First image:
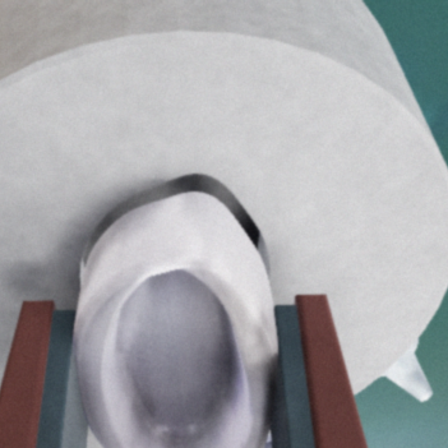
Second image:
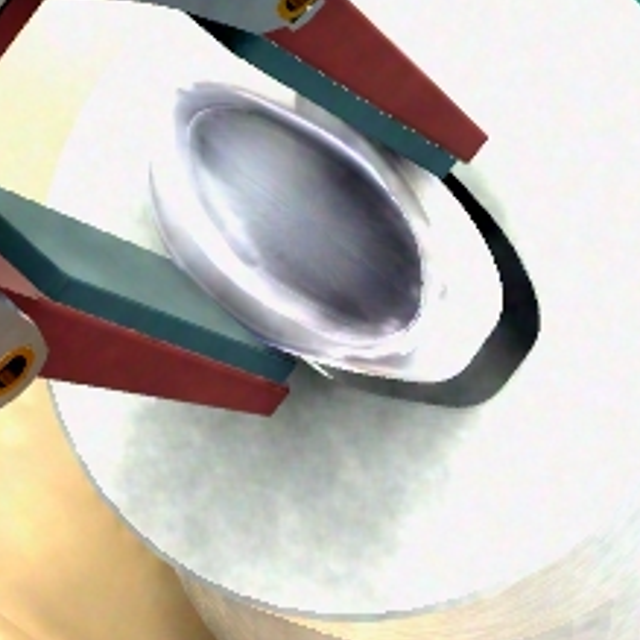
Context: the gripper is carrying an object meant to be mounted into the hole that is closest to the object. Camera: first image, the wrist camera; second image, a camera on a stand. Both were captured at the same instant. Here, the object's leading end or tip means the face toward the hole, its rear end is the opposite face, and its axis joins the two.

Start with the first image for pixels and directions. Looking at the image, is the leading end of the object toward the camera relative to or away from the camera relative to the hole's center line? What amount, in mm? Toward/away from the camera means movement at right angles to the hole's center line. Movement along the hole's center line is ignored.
Toward, 2.0 mm

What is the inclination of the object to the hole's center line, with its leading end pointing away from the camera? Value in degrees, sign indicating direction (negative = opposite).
2

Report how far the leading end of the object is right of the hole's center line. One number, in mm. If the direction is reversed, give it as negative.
-0.2

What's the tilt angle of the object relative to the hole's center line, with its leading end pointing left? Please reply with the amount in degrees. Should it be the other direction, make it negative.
-5

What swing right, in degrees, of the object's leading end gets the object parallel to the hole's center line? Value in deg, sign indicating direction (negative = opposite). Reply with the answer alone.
-5

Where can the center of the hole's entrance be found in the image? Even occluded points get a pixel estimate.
[176, 300]

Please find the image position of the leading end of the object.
[177, 318]

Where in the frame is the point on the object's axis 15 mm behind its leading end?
[177, 394]

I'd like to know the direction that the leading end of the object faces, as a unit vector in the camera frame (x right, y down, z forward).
[-0.01, -0.75, 0.66]

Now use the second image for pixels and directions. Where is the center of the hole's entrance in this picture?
[366, 255]

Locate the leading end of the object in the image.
[338, 236]

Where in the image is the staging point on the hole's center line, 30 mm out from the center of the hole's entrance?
[282, 191]

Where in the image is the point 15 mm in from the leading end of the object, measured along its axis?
[286, 209]

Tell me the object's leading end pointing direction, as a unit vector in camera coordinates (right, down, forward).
[0.39, 0.16, 0.90]

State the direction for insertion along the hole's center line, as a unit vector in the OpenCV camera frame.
[0.32, 0.20, 0.93]

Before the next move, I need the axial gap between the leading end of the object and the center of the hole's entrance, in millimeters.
5.7 mm

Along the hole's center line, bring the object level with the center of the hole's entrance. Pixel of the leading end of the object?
[353, 247]

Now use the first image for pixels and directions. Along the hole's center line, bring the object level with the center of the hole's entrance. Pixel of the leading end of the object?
[174, 291]

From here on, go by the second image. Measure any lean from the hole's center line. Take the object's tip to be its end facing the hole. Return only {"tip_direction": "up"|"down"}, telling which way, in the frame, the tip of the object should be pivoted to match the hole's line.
{"tip_direction": "down"}

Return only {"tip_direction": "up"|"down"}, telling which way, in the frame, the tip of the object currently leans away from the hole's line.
{"tip_direction": "up"}
